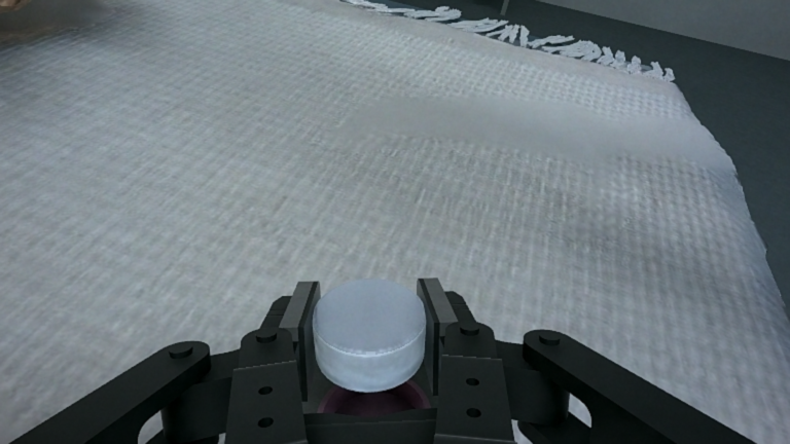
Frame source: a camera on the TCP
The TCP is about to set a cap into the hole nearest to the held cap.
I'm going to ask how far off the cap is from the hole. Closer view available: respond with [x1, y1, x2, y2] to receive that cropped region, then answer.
[260, 224, 480, 444]
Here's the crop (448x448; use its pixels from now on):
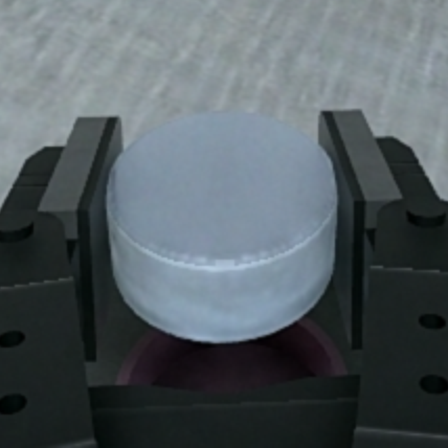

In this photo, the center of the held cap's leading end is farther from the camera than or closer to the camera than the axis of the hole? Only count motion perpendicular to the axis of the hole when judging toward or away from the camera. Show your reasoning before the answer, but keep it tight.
Leading end at [224, 257], hole at [231, 387]
Gap along the axis ≈ 27.3 mm
Pushed straight in, it lands at [231, 375]
Its miss has a component of 12.8 px farther from the camera
Scale that way ≈ 4.94 px/mm
Offset = 12.8 / 4.94 = 2.6 mm
Answer: Farther
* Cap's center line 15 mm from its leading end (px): [222, 184]
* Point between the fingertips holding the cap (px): [221, 182]
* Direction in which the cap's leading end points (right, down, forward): [-0.01, 0.87, 0.50]
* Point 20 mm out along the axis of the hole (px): [226, 303]
